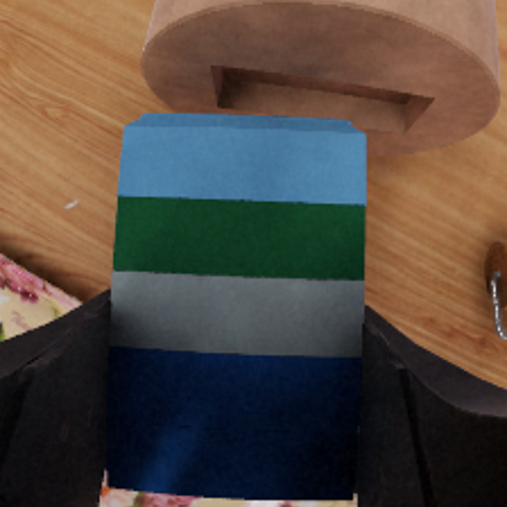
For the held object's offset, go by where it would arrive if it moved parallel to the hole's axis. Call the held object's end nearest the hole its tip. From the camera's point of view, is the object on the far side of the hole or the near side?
The near side

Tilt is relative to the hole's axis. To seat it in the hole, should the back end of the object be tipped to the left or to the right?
left

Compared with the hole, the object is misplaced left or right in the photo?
Left

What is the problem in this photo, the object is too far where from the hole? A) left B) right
A
